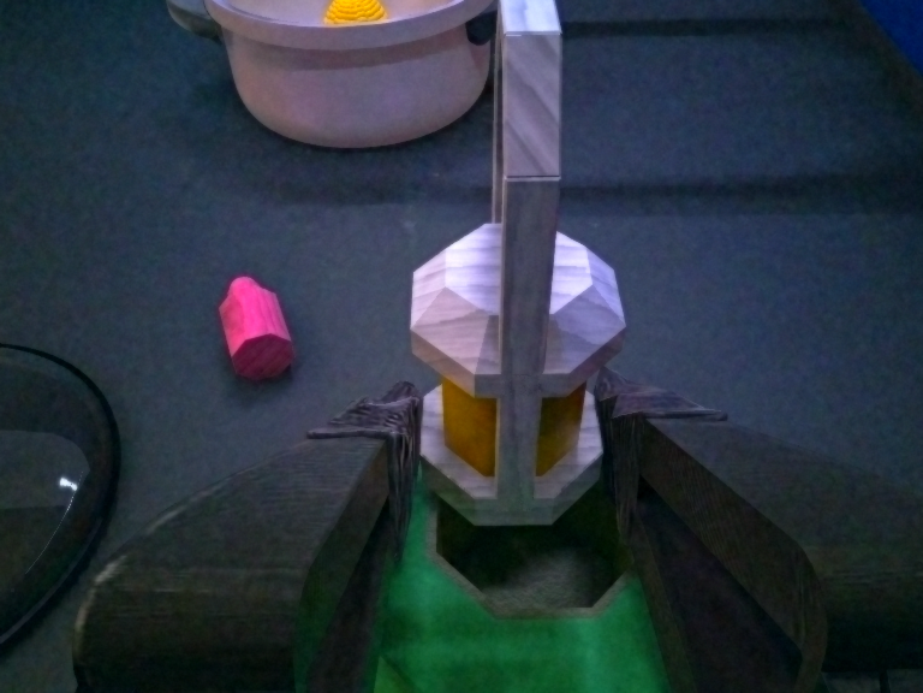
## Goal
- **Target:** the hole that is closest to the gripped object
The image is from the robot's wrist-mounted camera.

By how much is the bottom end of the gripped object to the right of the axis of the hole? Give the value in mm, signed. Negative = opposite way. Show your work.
Lower end at (508, 452), hole at (538, 513)
Gap along the axis ≈ 8.4 mm
Pushed straight in, it lands at (507, 480)
Its miss has a component of 32.3 px to the left
Scale that way ≈ 5.58 px/mm
Offset = 32.3 / 5.58 = 5.8 mm
=> -5.8

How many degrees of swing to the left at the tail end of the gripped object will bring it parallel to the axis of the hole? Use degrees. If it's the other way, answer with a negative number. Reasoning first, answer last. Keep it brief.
Lower end at (508, 452)
50 mm back along its center line: (519, 218)
If it were straight, that would be at (517, 221)
The difference has a component of 1.8 px to the right
At about 7.58 px/mm, that's 1.8 / 7.58 = 0.2 mm
Its tail end leans asin(0.2 / 50) = 0° that way
=> 0

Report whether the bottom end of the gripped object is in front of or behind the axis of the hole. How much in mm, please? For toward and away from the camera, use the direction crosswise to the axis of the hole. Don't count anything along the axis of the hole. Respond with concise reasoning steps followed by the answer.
Lower end at (508, 452), hole at (538, 513)
Gap along the axis ≈ 8.4 mm
Pushed straight in, it lands at (507, 480)
Its miss has a component of 30.3 px away from the viewer
Scale that way ≈ 4.68 px/mm
Offset = 30.3 / 4.68 = 6.5 mm
=> 6.5 mm behind

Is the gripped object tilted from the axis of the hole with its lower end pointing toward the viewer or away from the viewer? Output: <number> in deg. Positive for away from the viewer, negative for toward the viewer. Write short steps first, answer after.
If it were straight, the gripped object would be seen about 37° from end-on
It's seen about 38° from end-on
Its tail end leans 38 - 37 = 1° away from the viewer, so its lower end points toward the viewer
=> -1

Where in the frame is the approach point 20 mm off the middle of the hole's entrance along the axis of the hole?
(544, 443)
